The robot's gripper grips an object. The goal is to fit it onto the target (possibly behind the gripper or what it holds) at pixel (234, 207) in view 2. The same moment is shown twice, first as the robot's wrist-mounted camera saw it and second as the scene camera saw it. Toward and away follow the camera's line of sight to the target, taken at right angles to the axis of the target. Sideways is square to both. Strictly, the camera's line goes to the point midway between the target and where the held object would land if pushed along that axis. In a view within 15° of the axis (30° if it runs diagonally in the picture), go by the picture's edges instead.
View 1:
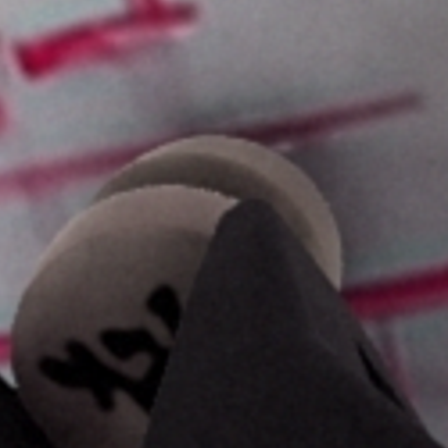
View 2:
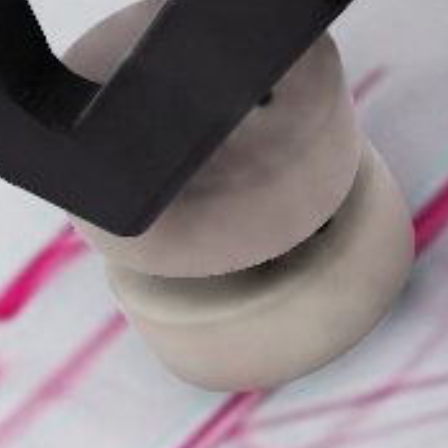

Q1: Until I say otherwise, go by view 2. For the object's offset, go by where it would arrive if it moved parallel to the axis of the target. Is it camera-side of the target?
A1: Yes.
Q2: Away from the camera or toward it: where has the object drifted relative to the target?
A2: Toward it
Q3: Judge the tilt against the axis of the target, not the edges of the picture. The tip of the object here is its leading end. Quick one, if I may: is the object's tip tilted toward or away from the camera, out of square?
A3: Away
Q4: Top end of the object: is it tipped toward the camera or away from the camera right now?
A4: toward
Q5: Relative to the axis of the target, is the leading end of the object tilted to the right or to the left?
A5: left
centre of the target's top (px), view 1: (192,285)
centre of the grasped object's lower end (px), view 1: (173,314)
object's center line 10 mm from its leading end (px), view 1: (160,368)
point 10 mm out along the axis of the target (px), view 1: (160,319)
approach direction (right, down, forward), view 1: [0.36, -0.14, 0.92]
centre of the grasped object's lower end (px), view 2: (212,172)
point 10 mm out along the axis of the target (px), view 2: (187,130)
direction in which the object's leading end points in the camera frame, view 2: [0.13, 0.67, 0.73]
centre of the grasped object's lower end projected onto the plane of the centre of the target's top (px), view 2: (238,214)
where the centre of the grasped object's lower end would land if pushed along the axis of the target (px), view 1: (190,296)
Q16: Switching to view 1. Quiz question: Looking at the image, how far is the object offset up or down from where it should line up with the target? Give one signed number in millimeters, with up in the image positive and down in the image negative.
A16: -1.1 mm
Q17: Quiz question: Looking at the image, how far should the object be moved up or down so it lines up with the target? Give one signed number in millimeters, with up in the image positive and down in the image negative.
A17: +1.1 mm
